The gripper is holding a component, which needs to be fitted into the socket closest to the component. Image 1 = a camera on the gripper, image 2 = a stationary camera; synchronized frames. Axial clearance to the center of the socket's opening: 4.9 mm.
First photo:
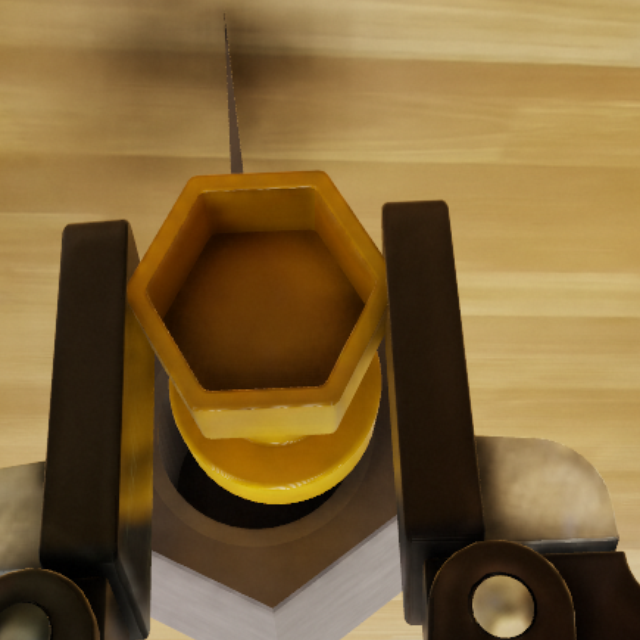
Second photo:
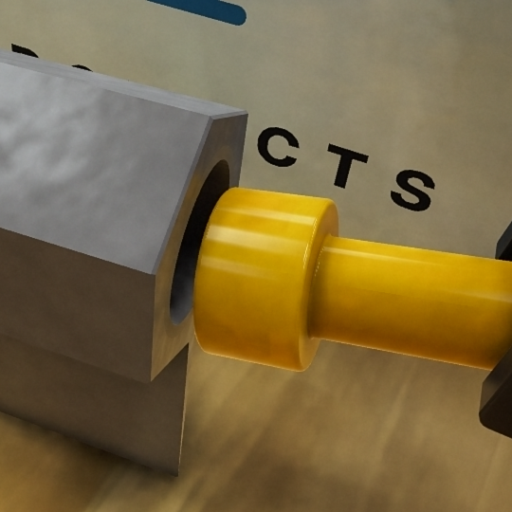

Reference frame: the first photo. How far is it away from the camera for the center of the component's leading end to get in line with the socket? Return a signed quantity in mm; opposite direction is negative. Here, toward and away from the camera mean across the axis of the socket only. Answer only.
-1.6
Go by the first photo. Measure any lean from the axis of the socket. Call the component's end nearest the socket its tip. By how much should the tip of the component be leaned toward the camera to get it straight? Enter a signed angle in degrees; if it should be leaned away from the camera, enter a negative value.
10°
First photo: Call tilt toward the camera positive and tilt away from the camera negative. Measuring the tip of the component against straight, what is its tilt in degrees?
-10°
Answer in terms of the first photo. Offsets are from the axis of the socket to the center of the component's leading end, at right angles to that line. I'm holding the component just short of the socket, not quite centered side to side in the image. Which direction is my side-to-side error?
Rightward.
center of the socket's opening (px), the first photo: (257, 426)
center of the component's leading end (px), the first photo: (278, 401)
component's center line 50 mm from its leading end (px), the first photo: (266, 320)
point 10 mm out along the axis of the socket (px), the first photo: (254, 402)
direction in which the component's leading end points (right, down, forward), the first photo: [0.01, 0.41, 0.91]
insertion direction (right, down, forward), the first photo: [0.02, 0.56, 0.83]
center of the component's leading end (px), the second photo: (220, 270)
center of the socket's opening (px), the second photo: (201, 243)
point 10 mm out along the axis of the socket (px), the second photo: (255, 259)
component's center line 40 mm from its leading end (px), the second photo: (465, 310)
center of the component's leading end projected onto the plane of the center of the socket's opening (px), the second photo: (193, 262)
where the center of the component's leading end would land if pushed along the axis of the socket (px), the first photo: (279, 413)
